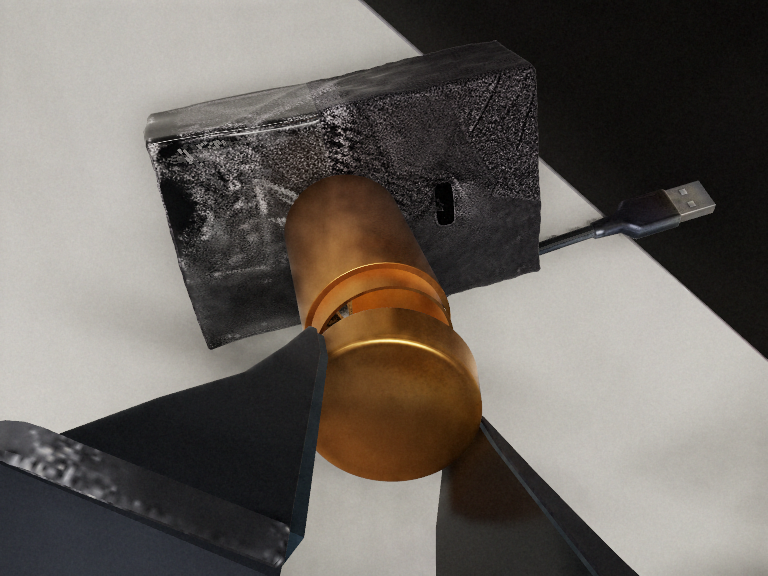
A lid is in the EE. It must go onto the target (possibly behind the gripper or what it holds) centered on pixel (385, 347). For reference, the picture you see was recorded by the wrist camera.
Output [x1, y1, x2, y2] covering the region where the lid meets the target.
[190, 180, 530, 520]
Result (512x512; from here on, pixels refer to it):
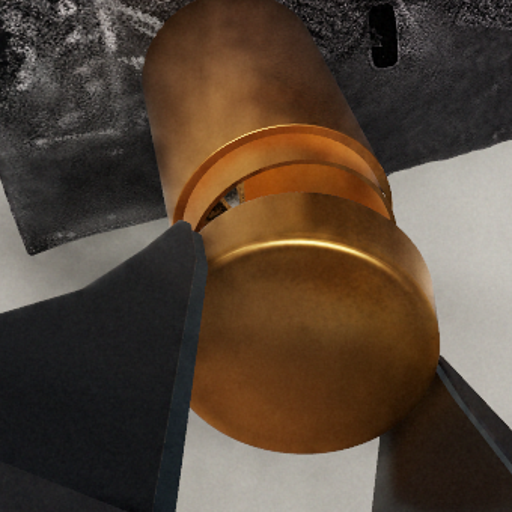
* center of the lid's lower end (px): [302, 303]
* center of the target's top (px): [294, 252]
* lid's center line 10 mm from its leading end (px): [300, 353]
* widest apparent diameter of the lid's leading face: 262 px
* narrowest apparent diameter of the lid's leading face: 212 px
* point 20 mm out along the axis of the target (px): [325, 340]
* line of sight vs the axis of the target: 37°
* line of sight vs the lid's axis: 36°
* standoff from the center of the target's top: 17.2 mm
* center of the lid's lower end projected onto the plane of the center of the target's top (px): [277, 229]
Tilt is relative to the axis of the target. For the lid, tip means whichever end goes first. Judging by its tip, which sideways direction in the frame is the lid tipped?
Right
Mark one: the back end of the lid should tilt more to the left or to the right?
right
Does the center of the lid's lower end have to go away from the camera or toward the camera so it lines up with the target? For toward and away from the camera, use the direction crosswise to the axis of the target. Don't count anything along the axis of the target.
away
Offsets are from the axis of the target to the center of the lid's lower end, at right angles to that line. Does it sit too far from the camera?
No.
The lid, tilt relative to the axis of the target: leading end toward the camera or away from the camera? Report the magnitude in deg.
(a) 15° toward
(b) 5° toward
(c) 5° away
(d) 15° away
c
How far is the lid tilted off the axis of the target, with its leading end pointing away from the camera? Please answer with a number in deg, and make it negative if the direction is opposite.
+5
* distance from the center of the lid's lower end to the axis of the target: 4.9 mm
